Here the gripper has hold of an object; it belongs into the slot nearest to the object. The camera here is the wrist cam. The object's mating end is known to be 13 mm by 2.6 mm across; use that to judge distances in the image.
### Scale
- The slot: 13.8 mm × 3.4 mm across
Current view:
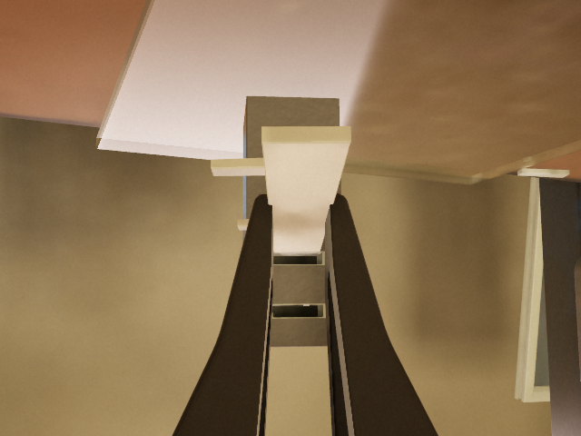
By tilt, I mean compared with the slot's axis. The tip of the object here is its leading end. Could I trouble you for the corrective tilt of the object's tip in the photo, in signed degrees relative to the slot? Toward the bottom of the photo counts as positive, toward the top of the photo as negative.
-4.8°

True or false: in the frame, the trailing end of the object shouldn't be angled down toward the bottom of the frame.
False

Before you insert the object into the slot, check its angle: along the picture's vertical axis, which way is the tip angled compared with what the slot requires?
Down

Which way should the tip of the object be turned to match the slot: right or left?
Left

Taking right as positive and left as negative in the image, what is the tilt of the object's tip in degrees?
5.9°

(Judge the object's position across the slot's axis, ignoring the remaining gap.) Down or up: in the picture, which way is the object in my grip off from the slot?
up

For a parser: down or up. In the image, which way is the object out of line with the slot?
up
